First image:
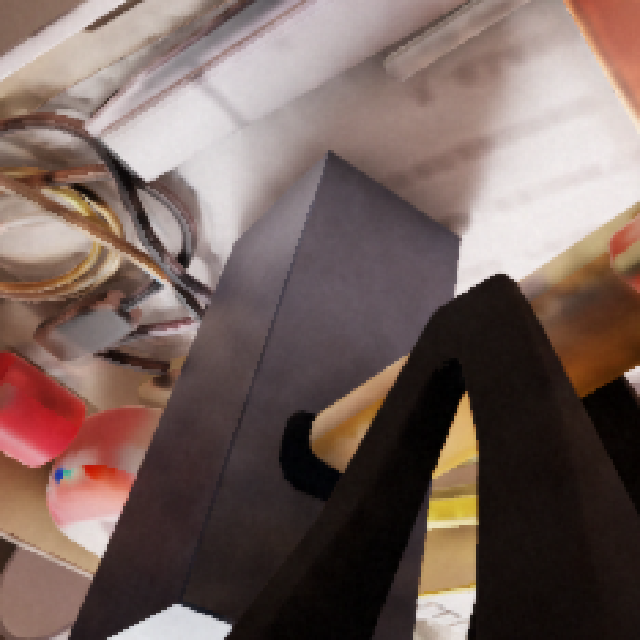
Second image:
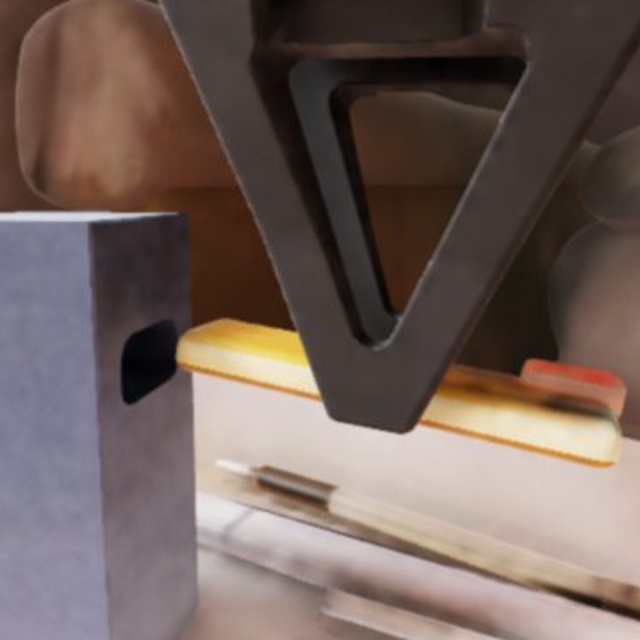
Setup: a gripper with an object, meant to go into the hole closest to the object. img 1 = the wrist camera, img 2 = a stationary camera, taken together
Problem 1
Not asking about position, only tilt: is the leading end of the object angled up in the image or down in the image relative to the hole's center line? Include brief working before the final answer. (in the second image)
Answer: Leading end at (195, 340)
50 mm back along its center line: (445, 393)
If it were straight, that would be at (449, 357)
The difference has a component of 35.8 px down in the image
At about 5.56 px/mm, that's 35.8 / 5.56 = 6.4 mm
Its tail end leans asin(6.4 / 50) = 7° that way, so its leading end points up in the image
Answer: Up

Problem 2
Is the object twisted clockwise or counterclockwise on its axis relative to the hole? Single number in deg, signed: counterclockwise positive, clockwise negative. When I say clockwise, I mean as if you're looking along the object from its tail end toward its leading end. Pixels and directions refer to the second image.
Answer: -2

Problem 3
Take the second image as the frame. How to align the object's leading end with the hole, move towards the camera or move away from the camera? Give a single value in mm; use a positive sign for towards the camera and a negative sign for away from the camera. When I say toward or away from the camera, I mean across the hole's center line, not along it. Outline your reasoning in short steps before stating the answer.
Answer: The second image: leading end at (195, 340), hole at (152, 358)
The first image: leading end at (349, 463), hole at (342, 468)
Let g be the gap along the axis, d the offset away from the second image's camera, and s the offset downward in the second image
s ≈ -4.2 mm
In the second image it looks 8.4 mm out along the axis: 0.9 g + 0.44 d + 0.01 s = 8.4
In the first image it looks 0.0 mm across the axis (down is positive): -0.88 d - 0.48 s = 0.0
Solving: g = 8.3 mm, d = 2.3 mm
Answer: 2.3

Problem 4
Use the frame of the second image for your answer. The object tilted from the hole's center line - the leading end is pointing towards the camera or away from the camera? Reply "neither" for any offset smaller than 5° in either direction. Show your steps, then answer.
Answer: If it were straight, the object would be seen about 68° from end-on
It's seen about 65° from end-on
Its tail end leans 68 - 65 = 3° towards the camera, so its leading end points away from the camera
Answer: neither

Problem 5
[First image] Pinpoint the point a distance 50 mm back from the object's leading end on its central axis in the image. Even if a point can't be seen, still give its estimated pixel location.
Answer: (580, 323)

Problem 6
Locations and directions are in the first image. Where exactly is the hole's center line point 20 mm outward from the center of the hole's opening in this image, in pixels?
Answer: (411, 429)

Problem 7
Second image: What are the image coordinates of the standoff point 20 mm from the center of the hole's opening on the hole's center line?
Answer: (244, 365)

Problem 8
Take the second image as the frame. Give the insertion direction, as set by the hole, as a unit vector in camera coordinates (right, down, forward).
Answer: [-0.96, -0.04, 0.28]

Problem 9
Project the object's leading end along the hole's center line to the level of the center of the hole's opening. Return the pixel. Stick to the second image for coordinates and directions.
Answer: (158, 338)

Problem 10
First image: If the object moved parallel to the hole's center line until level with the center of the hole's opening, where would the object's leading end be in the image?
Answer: (322, 478)

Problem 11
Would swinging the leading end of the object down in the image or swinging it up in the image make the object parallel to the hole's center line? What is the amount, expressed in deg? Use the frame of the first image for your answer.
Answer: Up, 1°

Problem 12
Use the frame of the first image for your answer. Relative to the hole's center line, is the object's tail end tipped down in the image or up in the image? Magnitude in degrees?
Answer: Up, 1°
